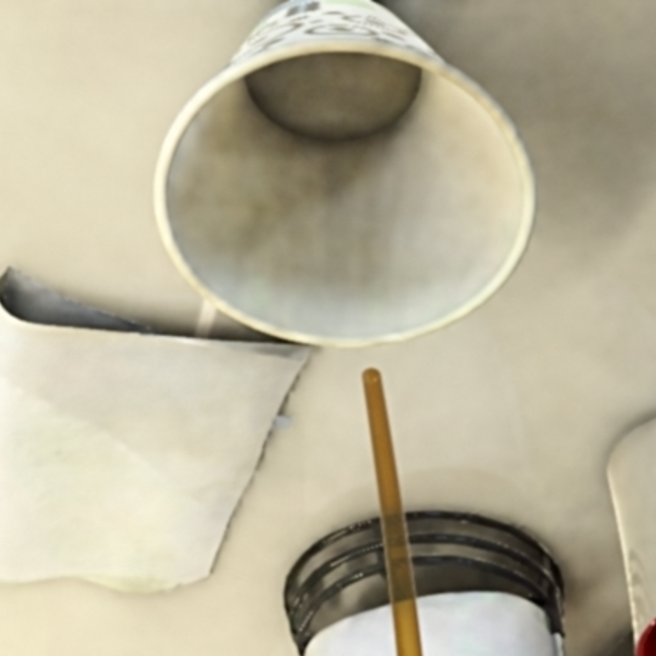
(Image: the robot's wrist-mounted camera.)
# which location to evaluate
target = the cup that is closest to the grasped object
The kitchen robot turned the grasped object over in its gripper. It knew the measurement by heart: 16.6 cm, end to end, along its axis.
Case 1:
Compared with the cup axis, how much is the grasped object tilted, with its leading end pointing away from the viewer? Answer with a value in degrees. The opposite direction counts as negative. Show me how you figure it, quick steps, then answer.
If it were straight, the grasped object would be seen about 39° from end-on
It's seen about 35° from end-on
Its rear end leans 39 - 35 = 4° toward the viewer, so its leading end points away from the viewer
=> 4
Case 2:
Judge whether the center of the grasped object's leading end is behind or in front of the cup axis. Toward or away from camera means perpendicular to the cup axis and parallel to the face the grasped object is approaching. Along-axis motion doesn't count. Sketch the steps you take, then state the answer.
Leading end at [371, 374], cup at [348, 208]
Gap along the axis ≈ 24.3 mm
Pushed straight in, it lands at [365, 318]
Its miss has a component of 110.9 px away from the viewer
Scale that way ≈ 3.22 px/mm
Offset = 110.9 / 3.22 = 34.4 mm
=> behind
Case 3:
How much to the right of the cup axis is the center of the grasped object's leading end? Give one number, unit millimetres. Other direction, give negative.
1.4
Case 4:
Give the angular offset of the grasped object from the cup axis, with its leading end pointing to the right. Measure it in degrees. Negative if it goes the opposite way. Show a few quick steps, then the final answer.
Leading end at [371, 374]
50 mm back along its center line: [391, 510]
If it were straight, that would be at [383, 523]
The difference has a component of 9.4 px to the right
At about 4.9 px/mm, that's 9.4 / 4.9 = 1.9 mm
Its rear end leans asin(1.9 / 50) = 2° that way, so its leading end points to the left
=> -2
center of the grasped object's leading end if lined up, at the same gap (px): [353, 258]
